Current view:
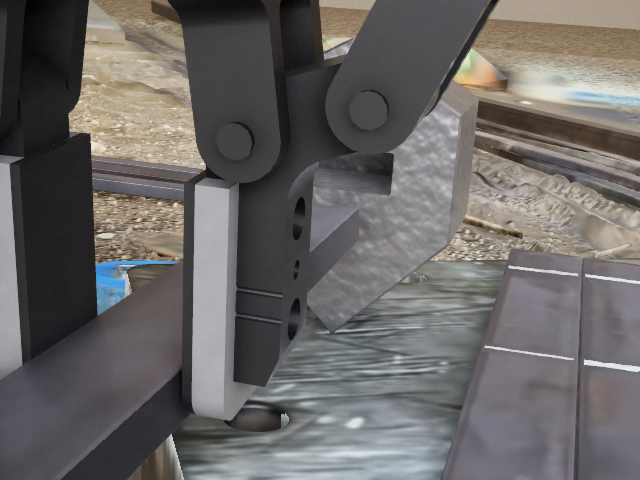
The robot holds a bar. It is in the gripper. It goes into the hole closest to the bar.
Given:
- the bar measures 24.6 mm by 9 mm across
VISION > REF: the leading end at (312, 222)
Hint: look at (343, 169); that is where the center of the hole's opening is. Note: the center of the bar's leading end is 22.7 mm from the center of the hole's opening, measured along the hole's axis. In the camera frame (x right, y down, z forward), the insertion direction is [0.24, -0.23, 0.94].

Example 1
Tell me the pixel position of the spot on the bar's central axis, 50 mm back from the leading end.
(249, 273)

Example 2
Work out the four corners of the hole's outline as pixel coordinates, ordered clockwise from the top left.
(296, 143), (394, 153), (390, 195), (293, 184)

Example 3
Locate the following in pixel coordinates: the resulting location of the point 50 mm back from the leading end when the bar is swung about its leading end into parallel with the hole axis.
(254, 272)

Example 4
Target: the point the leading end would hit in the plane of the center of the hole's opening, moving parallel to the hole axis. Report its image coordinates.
(332, 204)

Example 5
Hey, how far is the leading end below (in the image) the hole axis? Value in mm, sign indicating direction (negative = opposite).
9.9

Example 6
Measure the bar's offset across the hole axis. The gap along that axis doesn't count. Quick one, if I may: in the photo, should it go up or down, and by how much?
Up, 9.9 mm

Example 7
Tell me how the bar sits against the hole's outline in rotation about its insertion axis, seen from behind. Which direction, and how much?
Counterclockwise, 6 degrees

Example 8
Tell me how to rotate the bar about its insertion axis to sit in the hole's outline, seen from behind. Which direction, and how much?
Clockwise, 6 degrees

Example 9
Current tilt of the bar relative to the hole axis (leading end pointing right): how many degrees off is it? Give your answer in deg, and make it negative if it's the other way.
1

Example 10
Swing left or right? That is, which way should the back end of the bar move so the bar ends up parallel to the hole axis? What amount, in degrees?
Right, 1°

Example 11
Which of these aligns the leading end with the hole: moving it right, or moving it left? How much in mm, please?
Right, 2.8 mm

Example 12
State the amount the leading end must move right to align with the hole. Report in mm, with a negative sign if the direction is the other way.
2.8

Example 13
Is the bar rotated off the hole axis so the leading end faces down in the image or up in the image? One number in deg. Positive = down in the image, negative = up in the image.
0

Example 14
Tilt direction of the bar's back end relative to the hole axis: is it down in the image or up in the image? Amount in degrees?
0°

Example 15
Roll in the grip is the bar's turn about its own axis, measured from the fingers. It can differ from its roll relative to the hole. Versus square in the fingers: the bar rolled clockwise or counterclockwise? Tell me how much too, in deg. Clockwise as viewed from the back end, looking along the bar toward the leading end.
Counterclockwise, 6°
